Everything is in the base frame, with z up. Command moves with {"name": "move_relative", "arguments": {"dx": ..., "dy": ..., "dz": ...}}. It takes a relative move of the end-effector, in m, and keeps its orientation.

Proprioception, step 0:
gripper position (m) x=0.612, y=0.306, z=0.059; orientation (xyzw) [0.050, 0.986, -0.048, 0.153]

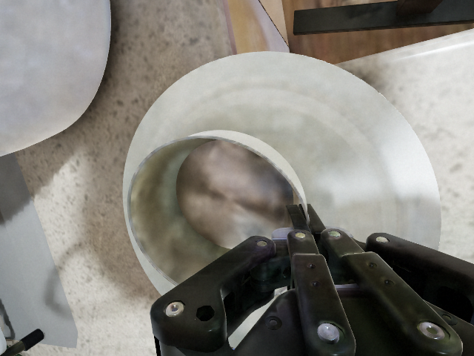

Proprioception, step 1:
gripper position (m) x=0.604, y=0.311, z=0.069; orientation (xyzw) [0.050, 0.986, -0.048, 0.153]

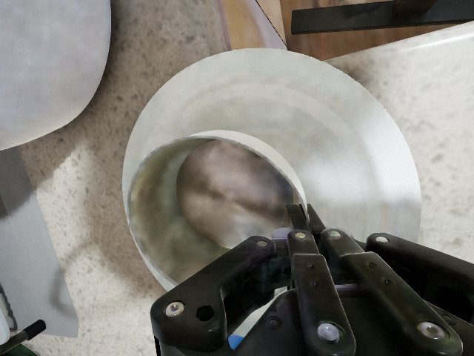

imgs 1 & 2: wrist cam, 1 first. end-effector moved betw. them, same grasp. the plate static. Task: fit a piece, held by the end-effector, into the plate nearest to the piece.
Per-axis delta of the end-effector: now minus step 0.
x=-0.008, y=0.005, z=0.010
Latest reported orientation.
[0.050, 0.986, -0.048, 0.153]
